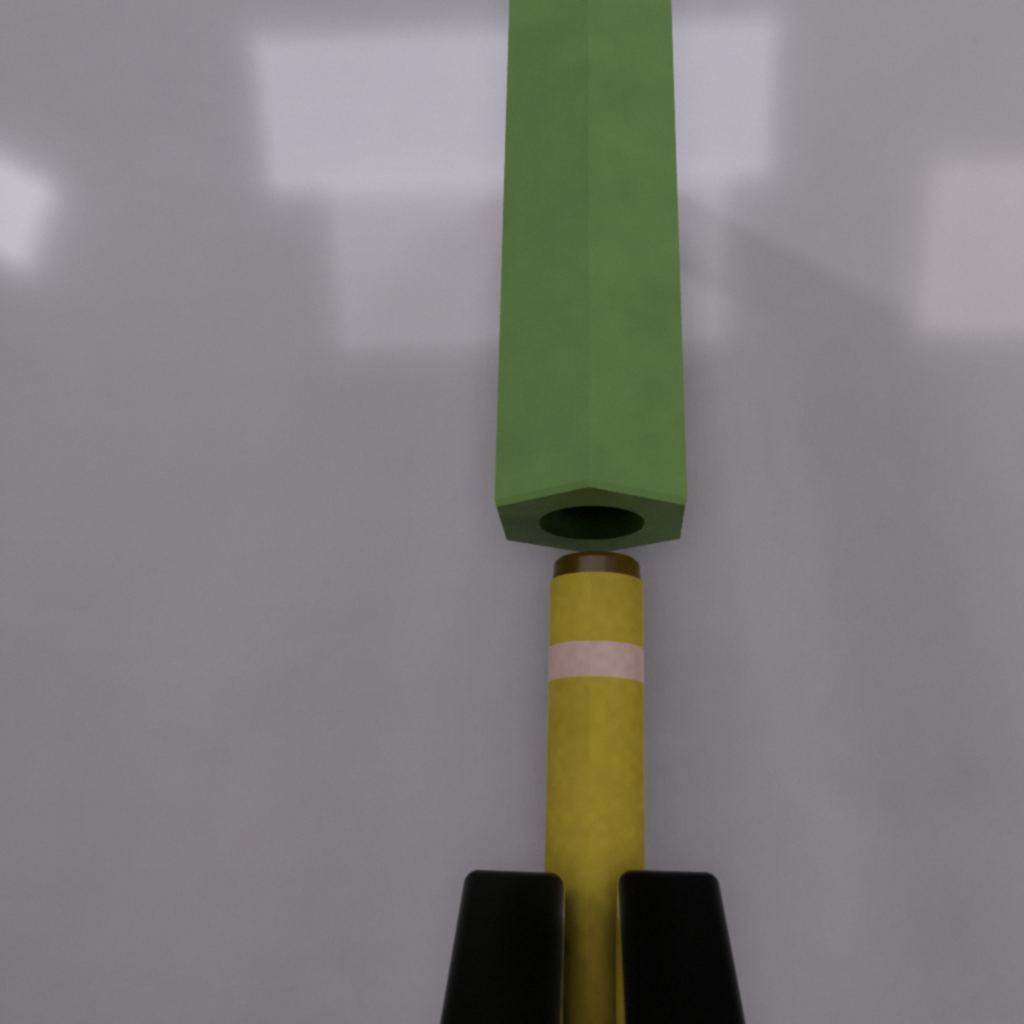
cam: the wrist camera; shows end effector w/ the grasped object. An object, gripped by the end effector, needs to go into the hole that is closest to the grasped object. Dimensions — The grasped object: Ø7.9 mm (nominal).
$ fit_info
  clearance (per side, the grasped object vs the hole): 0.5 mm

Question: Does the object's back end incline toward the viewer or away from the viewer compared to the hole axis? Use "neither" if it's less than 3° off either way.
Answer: neither

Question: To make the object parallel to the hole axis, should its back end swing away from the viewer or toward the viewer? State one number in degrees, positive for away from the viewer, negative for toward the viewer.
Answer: -1

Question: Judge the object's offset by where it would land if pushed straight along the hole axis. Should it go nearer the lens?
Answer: Yes

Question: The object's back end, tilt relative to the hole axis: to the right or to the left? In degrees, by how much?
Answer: 1° left

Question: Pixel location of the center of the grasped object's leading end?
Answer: x=596, y=561

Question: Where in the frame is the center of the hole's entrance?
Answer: x=591, y=523

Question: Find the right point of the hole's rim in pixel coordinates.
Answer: x=644, y=523

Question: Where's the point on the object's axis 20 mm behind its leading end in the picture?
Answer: x=595, y=802

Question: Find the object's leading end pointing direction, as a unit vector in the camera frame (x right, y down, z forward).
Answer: [0.03, -0.95, 0.31]

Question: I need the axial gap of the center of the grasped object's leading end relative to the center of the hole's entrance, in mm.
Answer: 3

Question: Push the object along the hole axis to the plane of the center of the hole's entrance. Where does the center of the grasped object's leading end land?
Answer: x=596, y=531
